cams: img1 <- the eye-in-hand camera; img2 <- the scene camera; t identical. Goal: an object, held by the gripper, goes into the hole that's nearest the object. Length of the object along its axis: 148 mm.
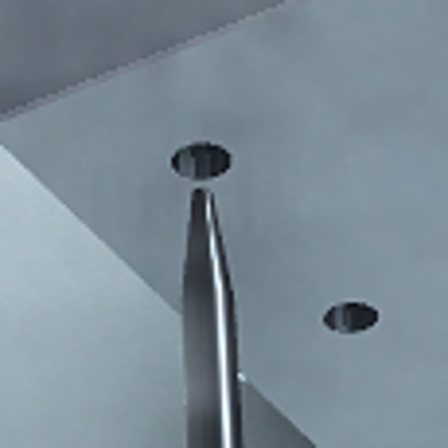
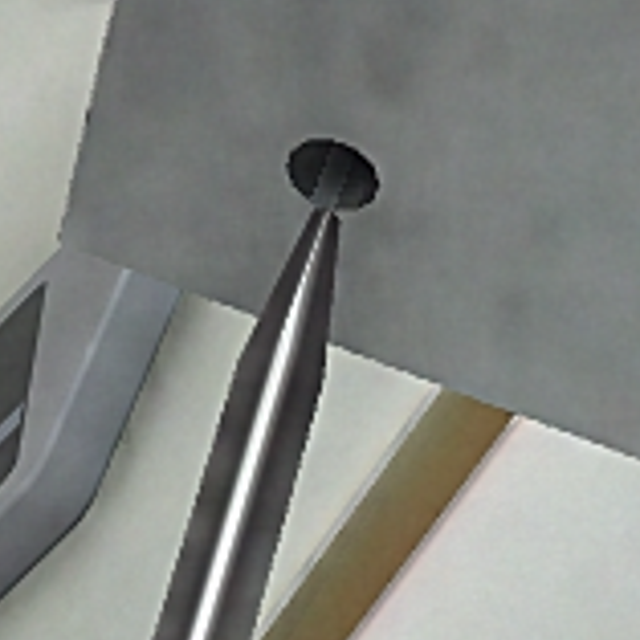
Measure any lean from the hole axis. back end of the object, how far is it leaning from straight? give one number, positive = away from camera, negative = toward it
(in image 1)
+3.4°

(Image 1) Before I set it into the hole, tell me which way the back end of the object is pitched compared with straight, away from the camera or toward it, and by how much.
Away from the camera by 3.4°
